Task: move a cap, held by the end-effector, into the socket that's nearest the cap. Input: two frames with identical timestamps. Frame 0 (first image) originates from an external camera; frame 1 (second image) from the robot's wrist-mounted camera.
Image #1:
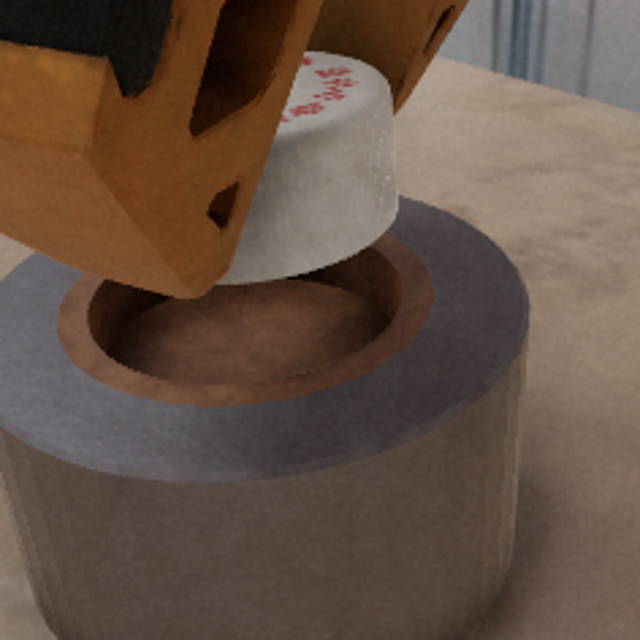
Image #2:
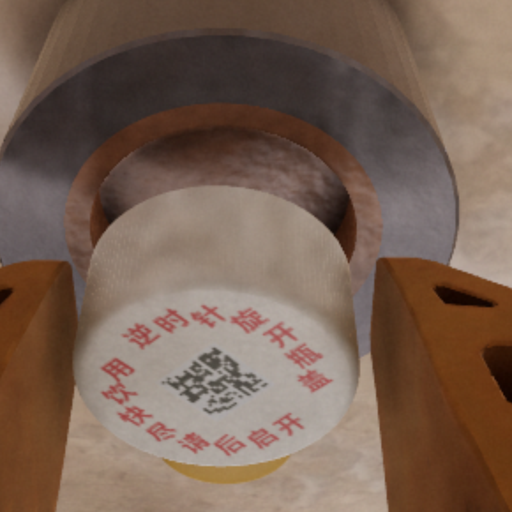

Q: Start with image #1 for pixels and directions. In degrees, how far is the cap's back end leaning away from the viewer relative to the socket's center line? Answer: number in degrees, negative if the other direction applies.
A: +1
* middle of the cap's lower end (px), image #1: [248, 214]
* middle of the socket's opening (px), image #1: [243, 293]
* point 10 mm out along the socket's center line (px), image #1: [234, 210]
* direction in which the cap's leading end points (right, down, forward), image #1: [0.11, 0.85, 0.51]
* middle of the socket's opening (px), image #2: [222, 234]
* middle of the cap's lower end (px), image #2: [219, 284]
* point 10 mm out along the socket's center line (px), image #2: [221, 296]
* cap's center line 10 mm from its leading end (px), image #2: [216, 359]
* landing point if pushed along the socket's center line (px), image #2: [221, 225]
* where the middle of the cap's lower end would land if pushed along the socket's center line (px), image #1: [257, 295]
